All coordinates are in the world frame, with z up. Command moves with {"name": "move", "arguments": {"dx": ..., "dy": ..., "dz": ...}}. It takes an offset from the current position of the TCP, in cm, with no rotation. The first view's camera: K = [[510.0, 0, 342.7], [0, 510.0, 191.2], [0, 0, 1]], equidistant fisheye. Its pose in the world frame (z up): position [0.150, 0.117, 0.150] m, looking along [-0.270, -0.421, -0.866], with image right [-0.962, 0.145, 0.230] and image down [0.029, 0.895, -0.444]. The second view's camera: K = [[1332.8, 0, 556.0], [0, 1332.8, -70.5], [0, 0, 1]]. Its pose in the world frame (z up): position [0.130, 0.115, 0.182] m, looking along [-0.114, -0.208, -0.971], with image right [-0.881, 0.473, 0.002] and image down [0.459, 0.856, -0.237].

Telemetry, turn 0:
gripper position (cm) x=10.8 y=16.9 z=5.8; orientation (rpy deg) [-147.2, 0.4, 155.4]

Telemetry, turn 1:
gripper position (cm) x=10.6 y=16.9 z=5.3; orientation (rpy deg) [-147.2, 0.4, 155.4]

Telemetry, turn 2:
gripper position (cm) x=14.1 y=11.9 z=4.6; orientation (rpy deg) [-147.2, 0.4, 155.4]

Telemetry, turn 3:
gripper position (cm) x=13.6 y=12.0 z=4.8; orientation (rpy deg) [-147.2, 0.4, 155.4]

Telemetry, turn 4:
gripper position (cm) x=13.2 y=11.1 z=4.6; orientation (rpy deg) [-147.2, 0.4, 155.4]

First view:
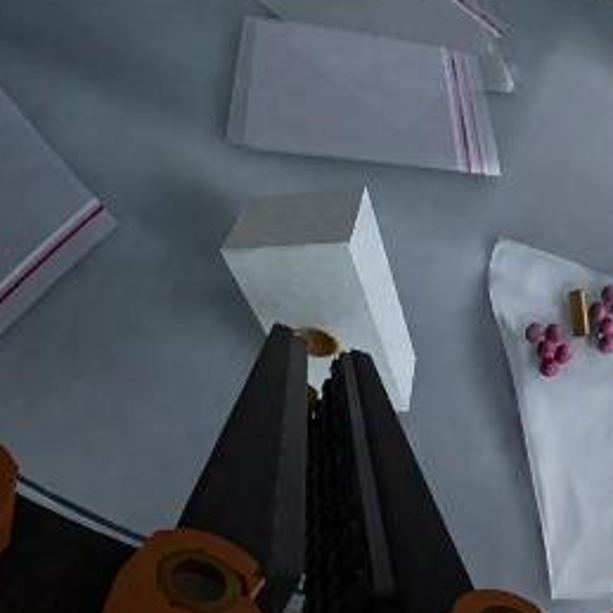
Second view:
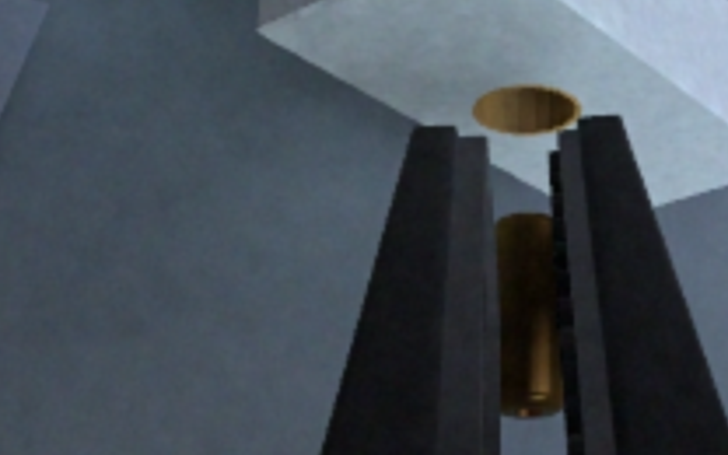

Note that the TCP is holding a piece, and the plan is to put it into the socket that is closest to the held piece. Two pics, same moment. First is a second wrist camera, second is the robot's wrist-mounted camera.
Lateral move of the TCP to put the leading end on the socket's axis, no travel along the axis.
{"name": "move", "arguments": {"dx": 0.1, "dy": 0.1, "dz": -0.4}}
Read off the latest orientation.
[-147.2, 0.4, 155.4]
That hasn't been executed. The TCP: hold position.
{"name": "move", "arguments": {"dx": 0.0, "dy": 0.0, "dz": 0.0}}
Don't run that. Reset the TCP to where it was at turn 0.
{"name": "move", "arguments": {"dx": -2.4, "dy": 5.8, "dz": 1.2}}
